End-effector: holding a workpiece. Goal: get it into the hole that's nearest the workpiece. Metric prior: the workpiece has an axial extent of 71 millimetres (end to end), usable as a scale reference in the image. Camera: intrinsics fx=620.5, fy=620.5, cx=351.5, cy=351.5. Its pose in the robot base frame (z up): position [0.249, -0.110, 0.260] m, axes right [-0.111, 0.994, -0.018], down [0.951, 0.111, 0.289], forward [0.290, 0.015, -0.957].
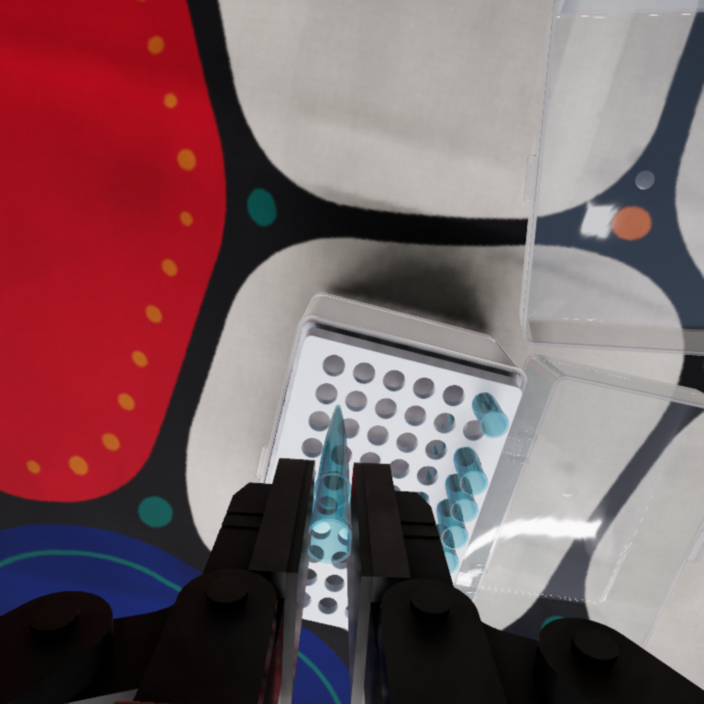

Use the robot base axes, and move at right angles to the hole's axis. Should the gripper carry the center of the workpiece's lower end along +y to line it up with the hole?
no
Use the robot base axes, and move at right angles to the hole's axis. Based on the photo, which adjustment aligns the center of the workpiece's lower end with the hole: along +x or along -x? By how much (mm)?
-x, 1 mm
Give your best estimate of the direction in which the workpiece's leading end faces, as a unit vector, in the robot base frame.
[0.04, -0.01, -1.00]
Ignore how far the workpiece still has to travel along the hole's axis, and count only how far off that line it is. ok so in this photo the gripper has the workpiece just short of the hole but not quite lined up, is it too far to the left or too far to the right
too far to the right
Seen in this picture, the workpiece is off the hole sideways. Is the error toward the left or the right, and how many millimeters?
Toward the right, 3 mm
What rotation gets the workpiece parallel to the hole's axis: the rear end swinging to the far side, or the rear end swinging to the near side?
far side
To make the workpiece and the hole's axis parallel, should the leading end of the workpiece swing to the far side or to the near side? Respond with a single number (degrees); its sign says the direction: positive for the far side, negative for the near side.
-2
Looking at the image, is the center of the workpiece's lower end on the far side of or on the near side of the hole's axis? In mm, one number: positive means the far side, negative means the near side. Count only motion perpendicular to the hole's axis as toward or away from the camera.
1
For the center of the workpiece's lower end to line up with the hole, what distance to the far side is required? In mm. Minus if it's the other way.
-1
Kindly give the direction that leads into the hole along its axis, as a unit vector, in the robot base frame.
[0.00, 0.00, -1.00]
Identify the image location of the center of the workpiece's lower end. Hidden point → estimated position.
(338, 406)
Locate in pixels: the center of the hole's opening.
(334, 365)
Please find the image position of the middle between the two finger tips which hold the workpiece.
(330, 525)
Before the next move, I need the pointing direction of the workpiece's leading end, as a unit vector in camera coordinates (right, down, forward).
[0.00, -0.25, 0.97]
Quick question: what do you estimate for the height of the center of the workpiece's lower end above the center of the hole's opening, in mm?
33 mm
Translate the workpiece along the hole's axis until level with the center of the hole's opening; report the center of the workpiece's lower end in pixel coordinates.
(342, 370)
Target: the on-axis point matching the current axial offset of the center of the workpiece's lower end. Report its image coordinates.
(328, 401)
